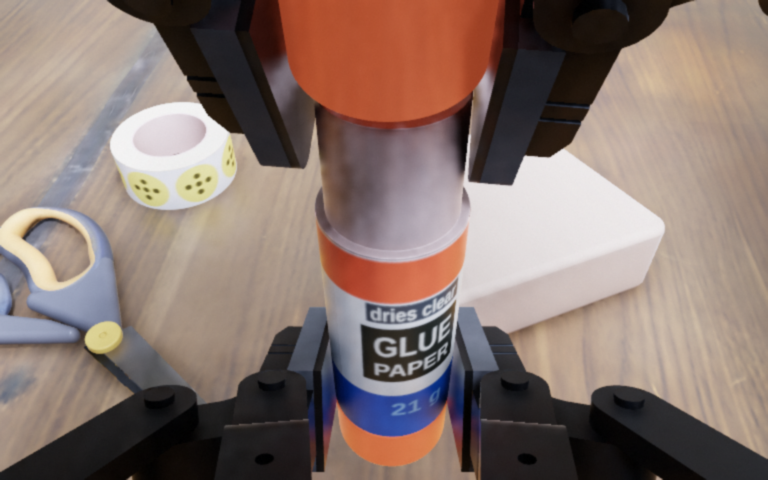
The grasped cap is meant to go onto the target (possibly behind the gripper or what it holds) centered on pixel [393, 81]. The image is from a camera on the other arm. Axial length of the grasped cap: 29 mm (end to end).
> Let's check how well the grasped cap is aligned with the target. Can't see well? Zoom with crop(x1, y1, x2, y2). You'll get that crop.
crop(240, 0, 530, 290)
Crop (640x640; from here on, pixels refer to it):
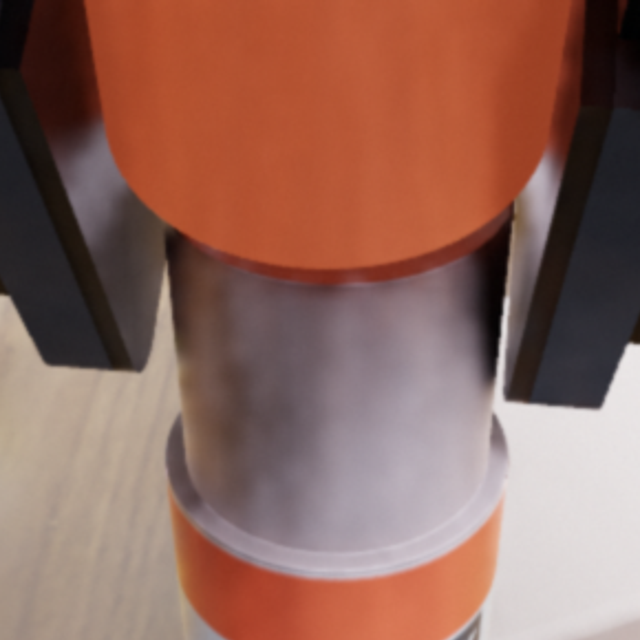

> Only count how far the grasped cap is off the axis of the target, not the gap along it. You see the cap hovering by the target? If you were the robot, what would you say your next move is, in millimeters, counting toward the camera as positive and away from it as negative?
-4 mm

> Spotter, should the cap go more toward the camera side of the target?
No

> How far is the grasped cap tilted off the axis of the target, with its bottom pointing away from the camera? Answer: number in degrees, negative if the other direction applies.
12

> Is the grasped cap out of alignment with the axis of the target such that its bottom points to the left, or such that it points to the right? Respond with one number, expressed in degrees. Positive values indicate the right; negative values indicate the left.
0

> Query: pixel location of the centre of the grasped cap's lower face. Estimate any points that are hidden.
(327, 104)

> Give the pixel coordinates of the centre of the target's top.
(337, 180)

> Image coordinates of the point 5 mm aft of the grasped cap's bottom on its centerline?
(327, 36)

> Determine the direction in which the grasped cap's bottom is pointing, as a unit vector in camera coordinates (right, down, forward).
[0.00, 0.53, 0.85]

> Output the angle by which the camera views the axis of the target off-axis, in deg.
59 degrees

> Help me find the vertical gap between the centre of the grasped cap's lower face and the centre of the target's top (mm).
8 mm

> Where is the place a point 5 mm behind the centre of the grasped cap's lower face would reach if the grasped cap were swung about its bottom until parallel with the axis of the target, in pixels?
(327, 25)

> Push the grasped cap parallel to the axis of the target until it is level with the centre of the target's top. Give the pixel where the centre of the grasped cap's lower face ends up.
(327, 216)

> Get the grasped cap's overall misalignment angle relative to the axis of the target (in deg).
12 degrees
